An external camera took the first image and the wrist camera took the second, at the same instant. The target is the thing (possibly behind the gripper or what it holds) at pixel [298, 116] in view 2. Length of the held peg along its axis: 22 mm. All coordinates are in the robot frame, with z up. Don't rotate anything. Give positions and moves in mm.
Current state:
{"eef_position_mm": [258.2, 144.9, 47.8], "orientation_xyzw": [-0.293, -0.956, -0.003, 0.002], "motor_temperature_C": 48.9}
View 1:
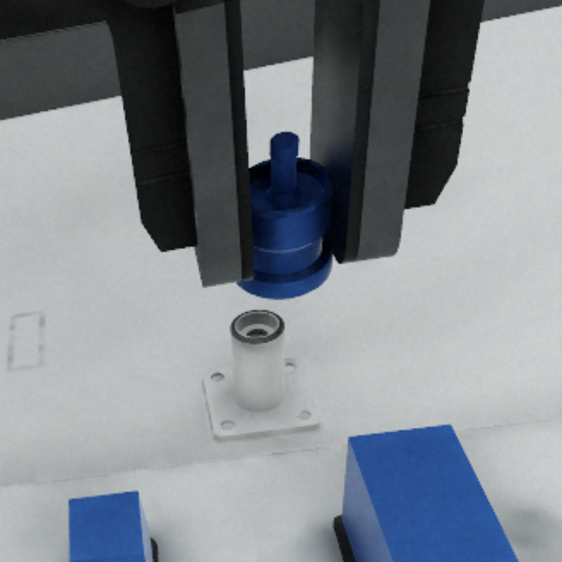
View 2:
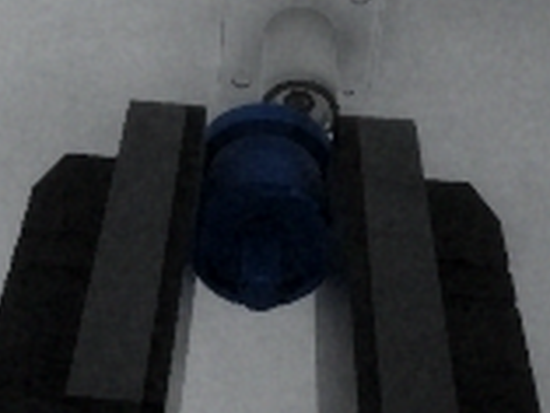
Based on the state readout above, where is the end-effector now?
[258.2, 144.9, 47.8]

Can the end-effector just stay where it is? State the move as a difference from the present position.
[0.0, 0.0, 0.0]
